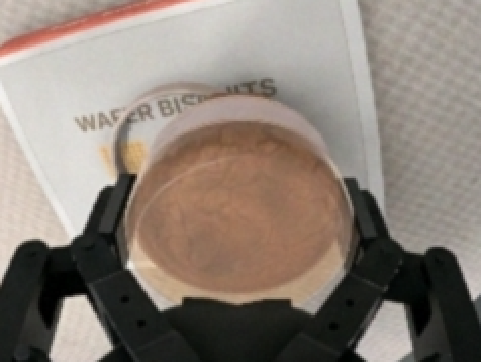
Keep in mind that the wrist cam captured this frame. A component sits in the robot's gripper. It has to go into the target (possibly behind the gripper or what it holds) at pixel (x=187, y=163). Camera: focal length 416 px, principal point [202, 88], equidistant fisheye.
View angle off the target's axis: 36 degrees
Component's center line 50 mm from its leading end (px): [238, 229]
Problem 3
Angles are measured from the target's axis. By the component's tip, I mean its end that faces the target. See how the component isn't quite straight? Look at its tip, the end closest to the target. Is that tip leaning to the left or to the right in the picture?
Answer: Left
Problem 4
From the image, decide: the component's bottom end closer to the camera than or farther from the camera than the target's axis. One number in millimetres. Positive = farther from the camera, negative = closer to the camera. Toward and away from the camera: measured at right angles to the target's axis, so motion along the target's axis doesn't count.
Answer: -10
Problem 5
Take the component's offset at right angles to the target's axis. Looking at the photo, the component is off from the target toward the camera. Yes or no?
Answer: Yes
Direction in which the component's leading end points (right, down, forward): [0.07, -0.31, 0.95]
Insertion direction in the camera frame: [0.12, -0.41, 0.91]
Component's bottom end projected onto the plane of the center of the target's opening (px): [238, 155]
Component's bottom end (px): [237, 166]
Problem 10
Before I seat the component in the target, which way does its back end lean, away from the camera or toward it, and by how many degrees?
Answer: Toward the camera, by 7 degrees.
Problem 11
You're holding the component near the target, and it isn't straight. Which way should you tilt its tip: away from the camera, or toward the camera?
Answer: toward
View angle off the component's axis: 28 degrees
